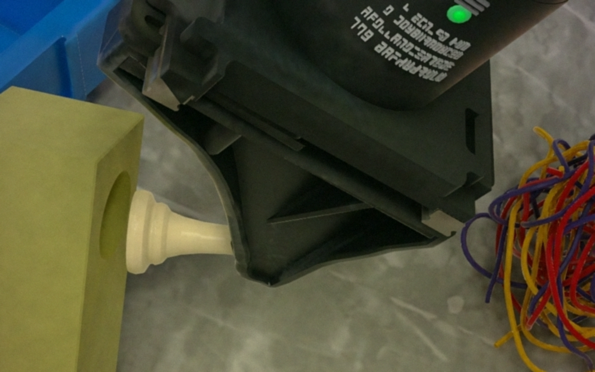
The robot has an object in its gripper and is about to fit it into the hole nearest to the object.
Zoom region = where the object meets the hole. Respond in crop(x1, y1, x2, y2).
crop(40, 110, 280, 350)
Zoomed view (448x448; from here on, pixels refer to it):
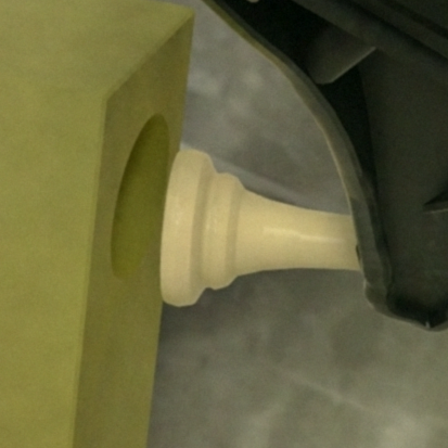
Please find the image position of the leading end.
(171, 226)
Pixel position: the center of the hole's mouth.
(140, 197)
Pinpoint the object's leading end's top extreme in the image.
(179, 148)
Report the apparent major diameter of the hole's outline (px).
172 px
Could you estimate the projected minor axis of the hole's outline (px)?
45 px
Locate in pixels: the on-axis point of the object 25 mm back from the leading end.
(329, 240)
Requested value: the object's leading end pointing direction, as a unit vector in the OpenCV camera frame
[-1.00, -0.09, 0.00]
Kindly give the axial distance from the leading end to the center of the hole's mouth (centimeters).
0.6 cm
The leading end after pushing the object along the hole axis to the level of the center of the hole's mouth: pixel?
(133, 217)
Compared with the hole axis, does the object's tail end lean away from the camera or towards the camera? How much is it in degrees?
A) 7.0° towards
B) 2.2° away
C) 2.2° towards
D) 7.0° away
D
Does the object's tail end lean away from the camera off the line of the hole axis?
yes
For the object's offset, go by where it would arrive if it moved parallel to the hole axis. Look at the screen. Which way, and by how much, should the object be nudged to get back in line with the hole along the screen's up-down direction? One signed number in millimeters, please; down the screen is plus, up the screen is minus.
-3 mm
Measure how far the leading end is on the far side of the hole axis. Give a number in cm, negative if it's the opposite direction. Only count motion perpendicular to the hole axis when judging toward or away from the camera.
-0.1
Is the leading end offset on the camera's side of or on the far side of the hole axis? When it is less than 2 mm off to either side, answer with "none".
none
